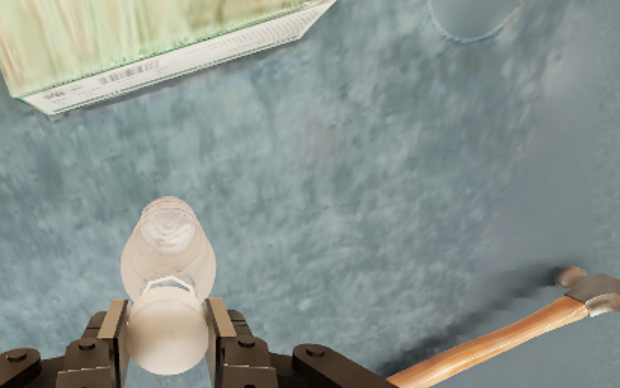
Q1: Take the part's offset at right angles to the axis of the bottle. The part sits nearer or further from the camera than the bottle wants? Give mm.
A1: Further, 4 mm.
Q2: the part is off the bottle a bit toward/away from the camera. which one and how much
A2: away, 4 mm
